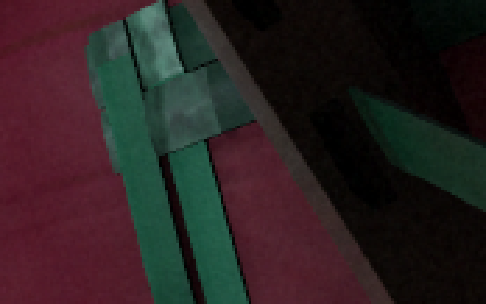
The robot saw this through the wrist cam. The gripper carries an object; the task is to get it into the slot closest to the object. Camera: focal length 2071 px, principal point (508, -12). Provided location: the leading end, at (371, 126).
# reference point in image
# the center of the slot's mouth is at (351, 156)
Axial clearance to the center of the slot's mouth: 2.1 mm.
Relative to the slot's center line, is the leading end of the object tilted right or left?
left
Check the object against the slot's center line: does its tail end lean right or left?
right
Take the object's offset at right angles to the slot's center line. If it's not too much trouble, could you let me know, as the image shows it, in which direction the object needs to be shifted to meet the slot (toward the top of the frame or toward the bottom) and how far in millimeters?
Toward the bottom of the frame, 5 mm
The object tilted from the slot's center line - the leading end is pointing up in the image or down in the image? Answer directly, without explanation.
up
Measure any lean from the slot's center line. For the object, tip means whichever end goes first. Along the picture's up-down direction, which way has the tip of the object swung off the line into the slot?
Upward
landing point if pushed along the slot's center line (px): (370, 127)
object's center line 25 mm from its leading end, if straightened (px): (386, 112)
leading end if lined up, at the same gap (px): (352, 155)
